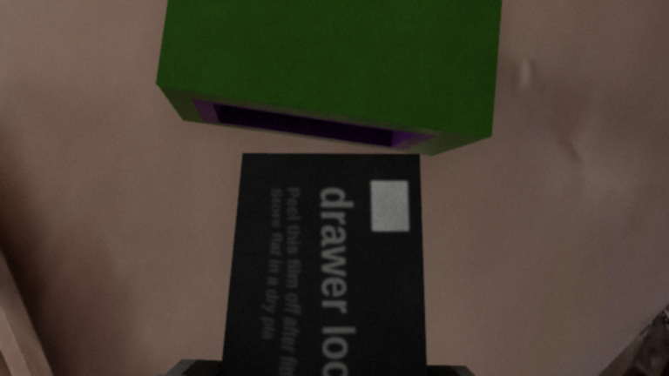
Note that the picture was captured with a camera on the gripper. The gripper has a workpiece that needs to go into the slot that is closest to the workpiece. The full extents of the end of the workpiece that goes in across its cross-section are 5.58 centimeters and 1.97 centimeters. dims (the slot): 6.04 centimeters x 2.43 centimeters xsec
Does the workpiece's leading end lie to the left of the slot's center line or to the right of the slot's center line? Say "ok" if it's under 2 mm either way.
Right

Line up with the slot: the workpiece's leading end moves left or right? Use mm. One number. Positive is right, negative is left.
-6.6

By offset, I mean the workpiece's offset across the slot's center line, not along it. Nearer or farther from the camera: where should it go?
nearer

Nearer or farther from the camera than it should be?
farther

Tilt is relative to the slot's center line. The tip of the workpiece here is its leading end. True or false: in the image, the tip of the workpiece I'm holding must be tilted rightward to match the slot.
True

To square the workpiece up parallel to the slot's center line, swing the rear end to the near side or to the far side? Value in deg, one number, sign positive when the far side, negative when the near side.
0

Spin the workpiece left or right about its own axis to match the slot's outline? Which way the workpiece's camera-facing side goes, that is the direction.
Right
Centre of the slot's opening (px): [313, 128]
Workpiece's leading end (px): [331, 156]
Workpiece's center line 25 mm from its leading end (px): [329, 233]
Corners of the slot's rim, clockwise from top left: [212, 103], [417, 134], [391, 147], [219, 122]
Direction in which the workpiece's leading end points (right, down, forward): [0.02, -1.00, 0.09]
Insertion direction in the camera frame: [0.10, -0.99, 0.08]
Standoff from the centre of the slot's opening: 7.9 mm
